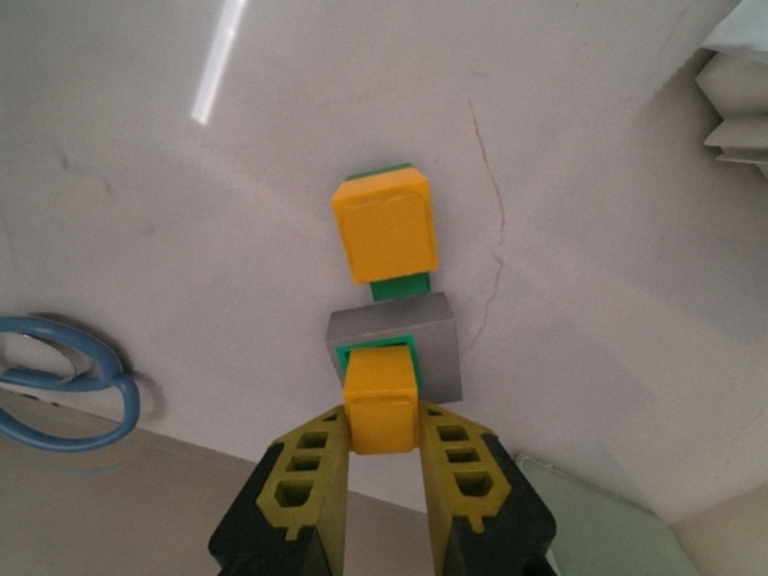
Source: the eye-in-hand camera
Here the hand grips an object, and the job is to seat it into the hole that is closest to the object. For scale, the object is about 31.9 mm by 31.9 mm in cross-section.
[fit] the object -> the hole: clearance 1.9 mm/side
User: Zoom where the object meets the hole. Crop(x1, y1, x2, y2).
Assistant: crop(280, 290, 470, 480)
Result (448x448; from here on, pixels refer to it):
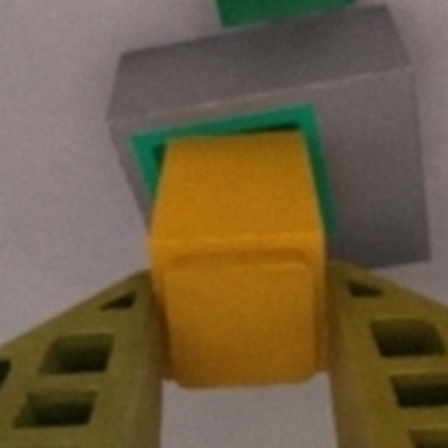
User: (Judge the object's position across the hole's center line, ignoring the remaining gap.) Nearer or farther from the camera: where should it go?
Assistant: farther
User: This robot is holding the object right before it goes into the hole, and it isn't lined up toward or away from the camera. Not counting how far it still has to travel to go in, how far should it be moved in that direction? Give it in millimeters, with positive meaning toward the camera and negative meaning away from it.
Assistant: -1.9 mm
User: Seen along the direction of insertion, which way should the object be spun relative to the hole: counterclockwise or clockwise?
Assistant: It should be spun counterclockwise.
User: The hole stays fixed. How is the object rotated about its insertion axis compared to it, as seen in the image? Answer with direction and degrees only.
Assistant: clockwise 8 degrees
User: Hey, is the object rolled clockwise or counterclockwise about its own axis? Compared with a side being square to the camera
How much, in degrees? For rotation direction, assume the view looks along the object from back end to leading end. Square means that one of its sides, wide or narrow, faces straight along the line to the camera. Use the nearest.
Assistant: 3 degrees counterclockwise
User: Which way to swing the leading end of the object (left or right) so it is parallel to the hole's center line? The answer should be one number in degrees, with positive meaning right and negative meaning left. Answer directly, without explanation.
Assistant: -1
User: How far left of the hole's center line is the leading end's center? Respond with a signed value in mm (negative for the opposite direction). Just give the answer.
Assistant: -0.2
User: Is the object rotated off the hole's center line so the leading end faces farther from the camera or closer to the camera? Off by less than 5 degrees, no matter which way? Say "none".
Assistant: Farther
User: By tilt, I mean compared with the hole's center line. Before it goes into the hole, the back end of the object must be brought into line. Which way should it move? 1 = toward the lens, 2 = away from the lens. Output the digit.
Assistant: 2
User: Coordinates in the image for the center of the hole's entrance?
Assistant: x=238, y=187
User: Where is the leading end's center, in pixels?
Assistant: x=239, y=193
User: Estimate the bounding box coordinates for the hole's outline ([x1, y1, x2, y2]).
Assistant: [150, 120, 319, 247]
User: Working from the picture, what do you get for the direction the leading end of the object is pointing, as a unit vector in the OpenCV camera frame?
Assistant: [-0.01, -0.28, 0.96]
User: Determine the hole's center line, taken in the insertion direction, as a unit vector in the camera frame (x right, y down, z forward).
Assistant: [-0.03, -0.48, 0.88]
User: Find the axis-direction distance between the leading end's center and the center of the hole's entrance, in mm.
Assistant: 3.7
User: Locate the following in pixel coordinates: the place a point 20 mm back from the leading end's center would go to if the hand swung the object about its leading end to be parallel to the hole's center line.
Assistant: x=242, y=261
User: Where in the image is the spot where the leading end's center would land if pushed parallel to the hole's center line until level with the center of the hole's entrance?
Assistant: x=239, y=182
